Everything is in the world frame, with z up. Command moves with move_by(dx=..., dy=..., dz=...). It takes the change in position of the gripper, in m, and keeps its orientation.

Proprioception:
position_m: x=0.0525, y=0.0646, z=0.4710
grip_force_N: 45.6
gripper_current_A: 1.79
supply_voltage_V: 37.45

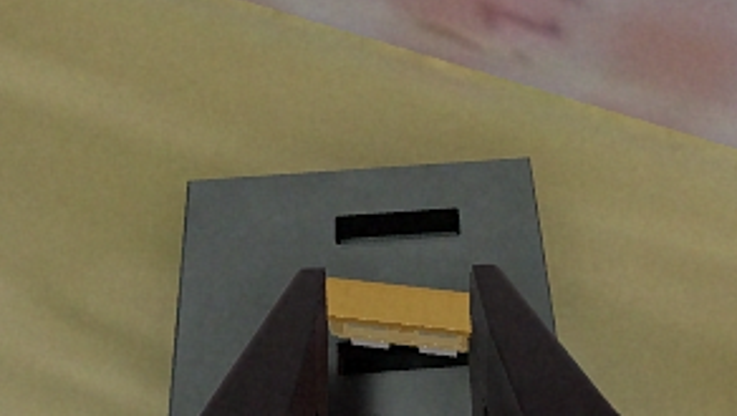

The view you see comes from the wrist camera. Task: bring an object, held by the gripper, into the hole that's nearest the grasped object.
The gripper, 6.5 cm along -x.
move_by(dx=-0.0650, dy=0.0000, dz=0.0000)

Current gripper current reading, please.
1.79 A
